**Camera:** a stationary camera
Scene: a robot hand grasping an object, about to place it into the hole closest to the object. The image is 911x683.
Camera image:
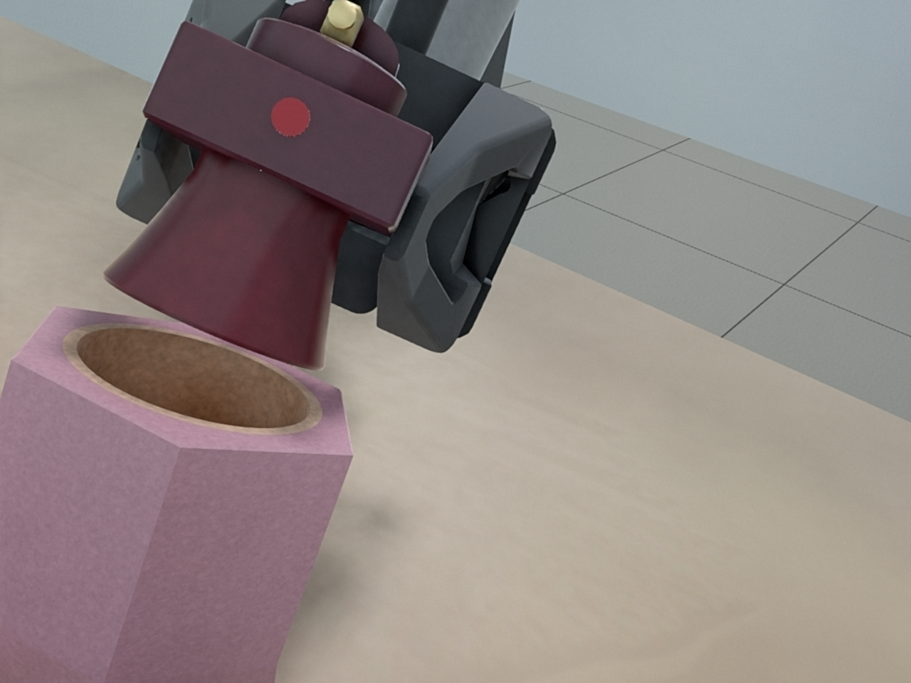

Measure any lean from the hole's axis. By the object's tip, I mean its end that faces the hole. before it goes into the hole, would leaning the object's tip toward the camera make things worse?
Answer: yes

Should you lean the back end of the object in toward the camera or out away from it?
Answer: toward

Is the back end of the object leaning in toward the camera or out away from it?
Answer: away

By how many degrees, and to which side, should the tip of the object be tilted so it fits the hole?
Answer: 6° to the right

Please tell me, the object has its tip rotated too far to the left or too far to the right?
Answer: Too far to the left.
